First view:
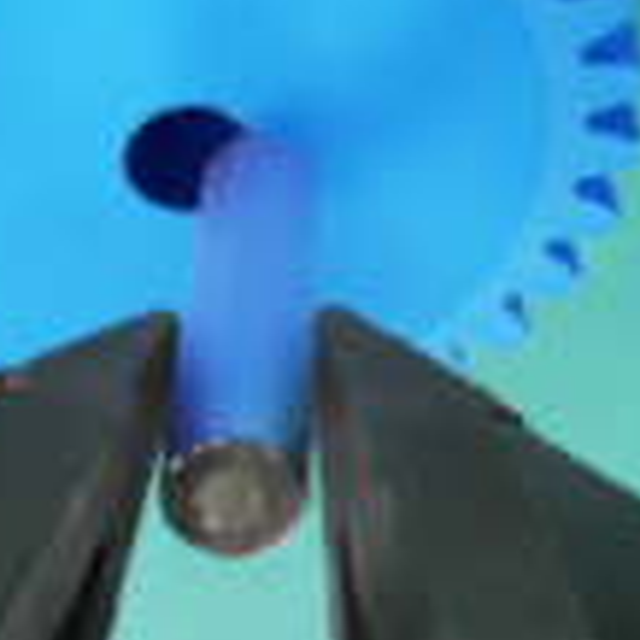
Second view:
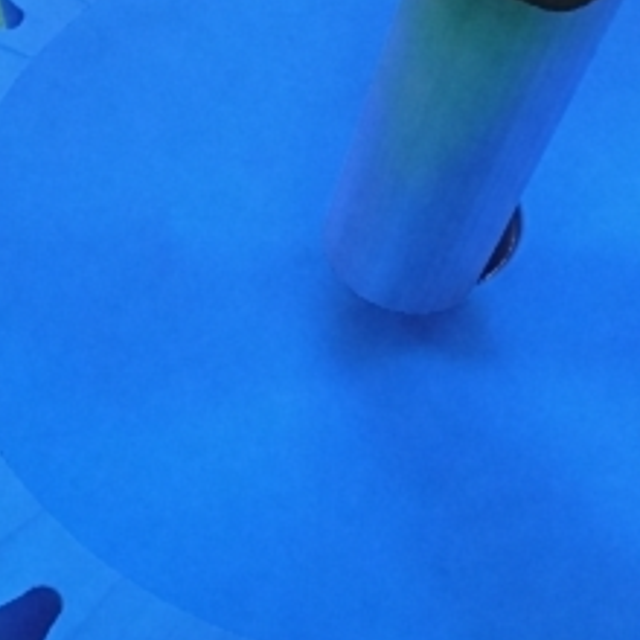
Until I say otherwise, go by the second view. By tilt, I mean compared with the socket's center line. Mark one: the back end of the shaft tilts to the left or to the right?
right
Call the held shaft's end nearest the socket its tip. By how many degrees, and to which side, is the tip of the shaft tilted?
13° to the left
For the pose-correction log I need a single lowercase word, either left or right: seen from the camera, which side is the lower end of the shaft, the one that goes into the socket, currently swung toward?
left
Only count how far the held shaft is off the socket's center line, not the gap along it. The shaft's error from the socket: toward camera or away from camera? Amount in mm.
Toward camera, 7.0 mm.
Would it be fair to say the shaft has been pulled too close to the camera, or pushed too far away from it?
pulled
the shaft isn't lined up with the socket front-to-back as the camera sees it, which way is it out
forward, toward the camera
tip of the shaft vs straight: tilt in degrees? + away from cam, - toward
-3°
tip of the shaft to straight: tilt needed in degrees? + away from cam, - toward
+3°
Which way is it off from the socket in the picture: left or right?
Left
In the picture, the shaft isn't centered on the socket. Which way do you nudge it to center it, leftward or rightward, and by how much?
Rightward, 1.7 mm
